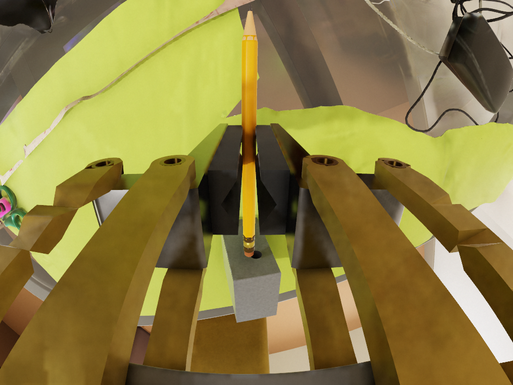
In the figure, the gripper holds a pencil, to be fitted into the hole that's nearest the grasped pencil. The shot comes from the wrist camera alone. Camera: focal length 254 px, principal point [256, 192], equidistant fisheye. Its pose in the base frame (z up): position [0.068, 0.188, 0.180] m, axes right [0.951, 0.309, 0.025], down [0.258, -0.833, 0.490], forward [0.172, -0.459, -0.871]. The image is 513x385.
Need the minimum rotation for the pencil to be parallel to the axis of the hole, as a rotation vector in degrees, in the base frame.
[-1, 0, 0]

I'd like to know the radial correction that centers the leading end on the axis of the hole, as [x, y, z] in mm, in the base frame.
[4.6, 1.4, -6.4]

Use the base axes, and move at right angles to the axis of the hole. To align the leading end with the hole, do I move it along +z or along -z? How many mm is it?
6.4 mm -z

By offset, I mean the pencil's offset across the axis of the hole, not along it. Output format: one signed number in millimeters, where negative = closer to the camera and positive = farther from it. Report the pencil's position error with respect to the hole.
-6.5

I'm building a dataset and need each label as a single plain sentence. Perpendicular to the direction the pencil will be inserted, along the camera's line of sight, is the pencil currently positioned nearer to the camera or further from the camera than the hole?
It is positioned nearer to the camera.

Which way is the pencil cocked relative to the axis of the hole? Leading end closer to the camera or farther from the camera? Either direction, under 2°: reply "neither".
neither

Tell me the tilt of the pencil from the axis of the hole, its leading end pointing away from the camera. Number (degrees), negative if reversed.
1
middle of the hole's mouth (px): [255, 254]
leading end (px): [249, 255]
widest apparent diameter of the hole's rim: 12 px
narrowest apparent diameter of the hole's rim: 8 px
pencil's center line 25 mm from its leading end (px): [248, 225]
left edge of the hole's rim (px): [249, 254]
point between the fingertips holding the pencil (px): [248, 144]
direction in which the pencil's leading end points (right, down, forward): [-0.01, 0.87, 0.50]
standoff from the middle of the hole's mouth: 5.7 mm
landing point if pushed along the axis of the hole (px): [249, 261]
